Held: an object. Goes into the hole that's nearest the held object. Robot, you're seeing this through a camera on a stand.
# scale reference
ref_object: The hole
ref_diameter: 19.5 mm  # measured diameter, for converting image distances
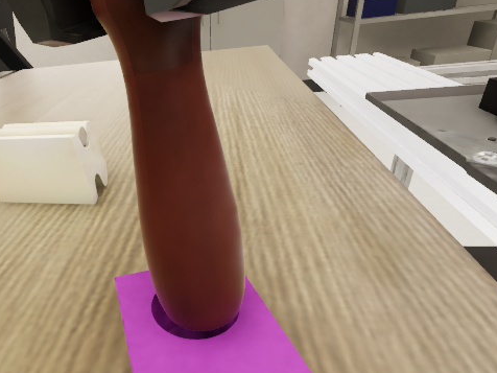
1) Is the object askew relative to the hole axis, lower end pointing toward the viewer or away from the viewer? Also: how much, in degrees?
away, 2°
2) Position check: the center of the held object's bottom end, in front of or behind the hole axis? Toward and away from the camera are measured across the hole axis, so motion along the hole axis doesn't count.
in front
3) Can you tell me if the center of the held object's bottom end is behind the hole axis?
no
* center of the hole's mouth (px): [194, 304]
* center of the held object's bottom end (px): [202, 302]
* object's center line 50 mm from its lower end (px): [159, 55]
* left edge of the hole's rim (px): [151, 304]
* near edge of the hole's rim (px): [195, 339]
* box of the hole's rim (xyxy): [151, 275, 239, 339]
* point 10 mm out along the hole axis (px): [193, 269]
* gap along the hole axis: 2.0 mm
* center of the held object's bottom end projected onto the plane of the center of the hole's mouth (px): [202, 309]
